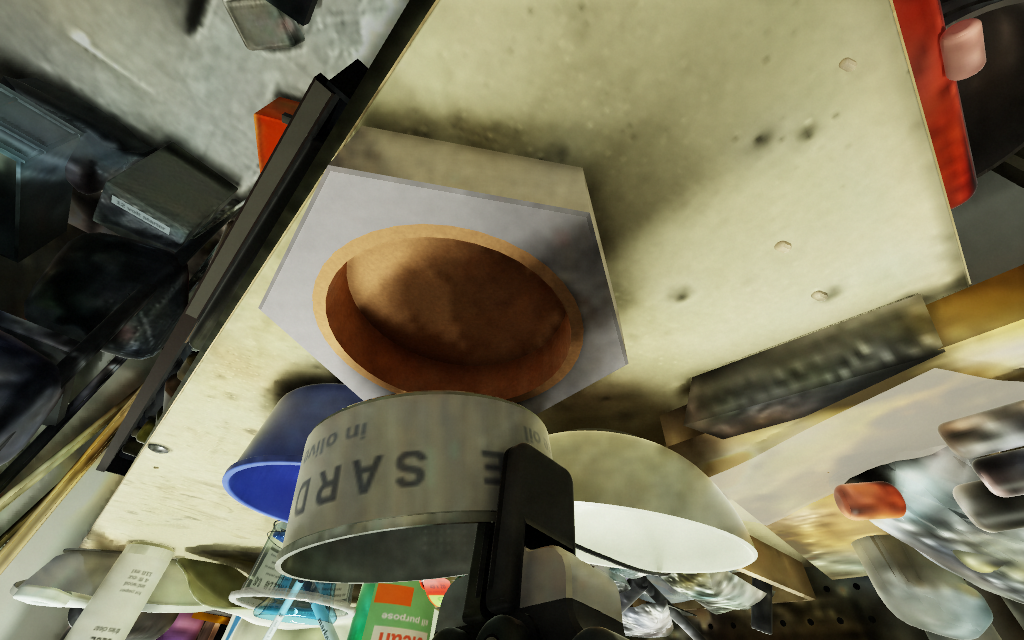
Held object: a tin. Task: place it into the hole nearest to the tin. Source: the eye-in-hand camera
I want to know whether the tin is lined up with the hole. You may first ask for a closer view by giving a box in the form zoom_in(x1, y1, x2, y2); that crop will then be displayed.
zoom_in(130, 30, 740, 640)
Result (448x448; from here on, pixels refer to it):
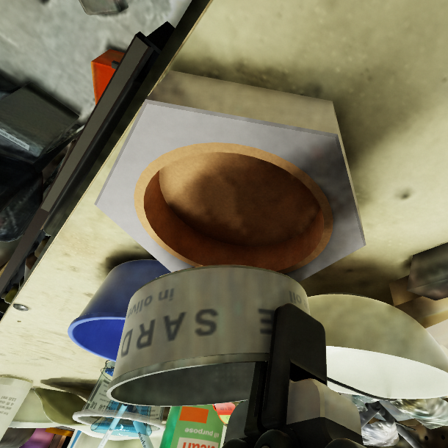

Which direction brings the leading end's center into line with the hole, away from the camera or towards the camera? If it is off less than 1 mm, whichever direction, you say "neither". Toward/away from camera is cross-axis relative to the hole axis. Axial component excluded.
towards

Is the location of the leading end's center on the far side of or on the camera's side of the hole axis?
far side

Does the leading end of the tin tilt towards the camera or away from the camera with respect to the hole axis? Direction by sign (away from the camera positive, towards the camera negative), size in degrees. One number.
-2

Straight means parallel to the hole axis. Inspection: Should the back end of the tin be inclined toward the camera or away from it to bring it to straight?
The back end should be inclined 2° toward the camera.

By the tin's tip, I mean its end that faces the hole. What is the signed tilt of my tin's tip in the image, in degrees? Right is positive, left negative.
-10°

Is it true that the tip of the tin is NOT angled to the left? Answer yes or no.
no
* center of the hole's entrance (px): (235,226)
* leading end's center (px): (223,305)
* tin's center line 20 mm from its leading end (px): (222,349)
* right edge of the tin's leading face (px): (302,304)
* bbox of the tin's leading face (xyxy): [131, 263, 304, 333]
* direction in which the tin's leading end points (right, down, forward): [-0.11, -0.77, 0.63]

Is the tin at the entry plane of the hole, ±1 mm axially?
no
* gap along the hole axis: 25.7 mm
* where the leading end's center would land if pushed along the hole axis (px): (232,261)
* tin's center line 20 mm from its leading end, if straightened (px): (214,348)
